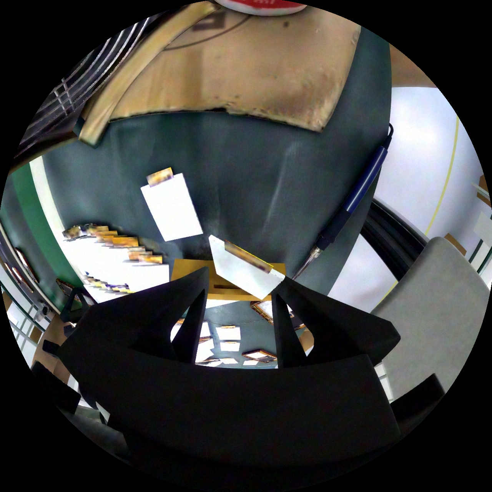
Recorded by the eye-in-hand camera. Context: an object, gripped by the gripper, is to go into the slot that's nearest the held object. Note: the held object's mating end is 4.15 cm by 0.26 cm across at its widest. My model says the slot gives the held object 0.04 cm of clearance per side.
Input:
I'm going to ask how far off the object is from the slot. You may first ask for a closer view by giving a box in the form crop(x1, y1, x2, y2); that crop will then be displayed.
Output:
crop(170, 210, 280, 320)
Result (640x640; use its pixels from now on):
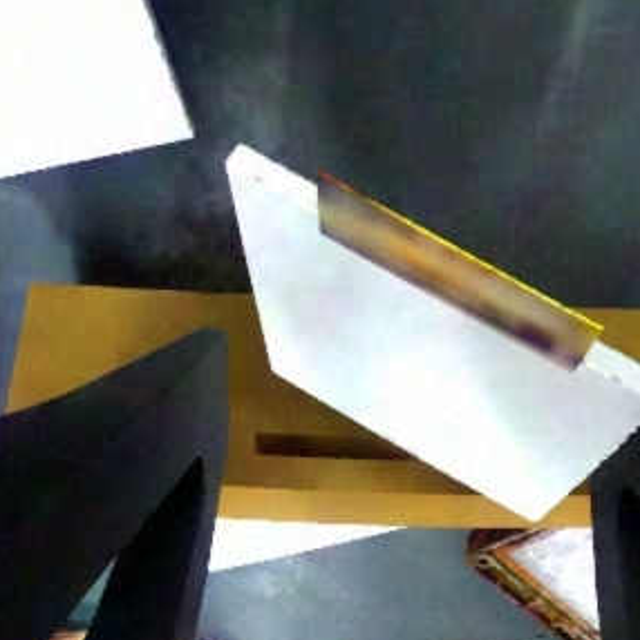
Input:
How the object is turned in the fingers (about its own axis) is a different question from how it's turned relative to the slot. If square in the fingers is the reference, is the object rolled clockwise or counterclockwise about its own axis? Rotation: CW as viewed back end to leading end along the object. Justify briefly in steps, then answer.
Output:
Across its leading end, its midline runs from (275, 363) to (538, 516)
Square in the fingers, that would run from (251, 428) to (556, 450)
So it's rolled about 27° clockwise
Final answer: clockwise
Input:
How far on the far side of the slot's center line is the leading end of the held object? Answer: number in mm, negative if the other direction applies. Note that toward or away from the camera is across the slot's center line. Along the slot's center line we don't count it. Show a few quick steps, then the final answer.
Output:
Leading end at (405, 441), slot at (401, 449)
Gap along the axis ≈ 9.6 mm
Pushed straight in, it lands at (400, 461)
Its miss has a component of 12.2 px towards the camera
Scale that way ≈ 6.55 px/mm
Offset = 12.2 / 6.55 = 1.9 mm
Final answer: -1.9
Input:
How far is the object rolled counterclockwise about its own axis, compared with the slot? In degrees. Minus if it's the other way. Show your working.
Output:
Across its leading end, its midline runs from (275, 363) to (538, 516)
Matched to the slot, that would run from (251, 434) to (556, 443)
So it's rolled about 30° clockwise
Final answer: -30
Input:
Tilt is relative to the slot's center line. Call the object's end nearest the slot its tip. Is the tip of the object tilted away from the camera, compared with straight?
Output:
Yes
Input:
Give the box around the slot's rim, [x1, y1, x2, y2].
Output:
[253, 432, 546, 463]
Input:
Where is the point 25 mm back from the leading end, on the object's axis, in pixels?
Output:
(417, 391)
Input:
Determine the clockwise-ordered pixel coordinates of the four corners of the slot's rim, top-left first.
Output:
(255, 432), (545, 441), (546, 463), (253, 454)
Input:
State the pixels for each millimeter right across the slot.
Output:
7.0
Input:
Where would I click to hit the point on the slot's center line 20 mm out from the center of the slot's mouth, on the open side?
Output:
(411, 401)
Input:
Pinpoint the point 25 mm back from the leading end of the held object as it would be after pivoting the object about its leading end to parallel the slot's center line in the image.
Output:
(419, 370)
